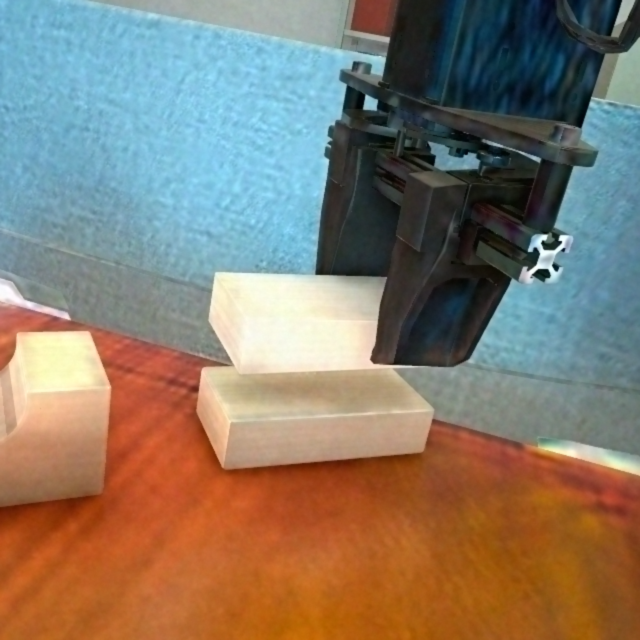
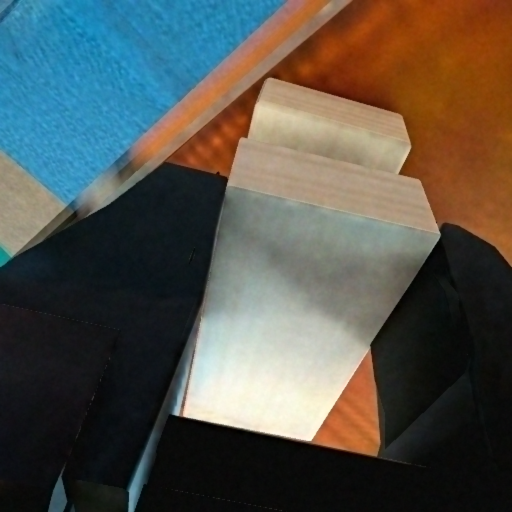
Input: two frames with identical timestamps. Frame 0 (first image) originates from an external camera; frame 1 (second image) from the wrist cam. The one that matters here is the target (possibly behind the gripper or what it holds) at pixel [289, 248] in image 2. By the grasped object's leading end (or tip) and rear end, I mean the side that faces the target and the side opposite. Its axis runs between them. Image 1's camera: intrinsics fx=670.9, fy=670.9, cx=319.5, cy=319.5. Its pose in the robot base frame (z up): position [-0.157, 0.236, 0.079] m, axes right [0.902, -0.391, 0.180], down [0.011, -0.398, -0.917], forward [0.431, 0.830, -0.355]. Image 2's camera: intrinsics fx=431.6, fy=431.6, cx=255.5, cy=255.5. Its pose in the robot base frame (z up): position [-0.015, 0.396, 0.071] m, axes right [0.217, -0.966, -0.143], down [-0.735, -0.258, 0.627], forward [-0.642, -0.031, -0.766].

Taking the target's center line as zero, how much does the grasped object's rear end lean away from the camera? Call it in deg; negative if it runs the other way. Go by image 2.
+1
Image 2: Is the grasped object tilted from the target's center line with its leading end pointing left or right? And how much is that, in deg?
3° left
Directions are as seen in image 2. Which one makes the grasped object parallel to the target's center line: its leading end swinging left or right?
Right
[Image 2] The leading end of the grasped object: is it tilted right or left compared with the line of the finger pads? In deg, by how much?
0°
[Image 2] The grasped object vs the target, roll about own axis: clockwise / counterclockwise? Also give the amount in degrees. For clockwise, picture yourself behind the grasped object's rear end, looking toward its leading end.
1° counterclockwise
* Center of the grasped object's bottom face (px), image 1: (328, 343)
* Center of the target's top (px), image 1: (319, 387)
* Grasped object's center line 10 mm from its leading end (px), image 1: (335, 311)
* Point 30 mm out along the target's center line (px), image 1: (339, 288)
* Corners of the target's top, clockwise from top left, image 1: (199, 365), (387, 361), (438, 410), (229, 421)
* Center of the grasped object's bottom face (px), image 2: (283, 290)
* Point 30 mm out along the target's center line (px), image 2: (275, 355)
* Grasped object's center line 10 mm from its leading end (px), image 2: (281, 328)
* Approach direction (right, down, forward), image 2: [0.14, -0.63, 0.77]
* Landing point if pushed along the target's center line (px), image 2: (289, 248)
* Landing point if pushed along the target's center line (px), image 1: (319, 387)
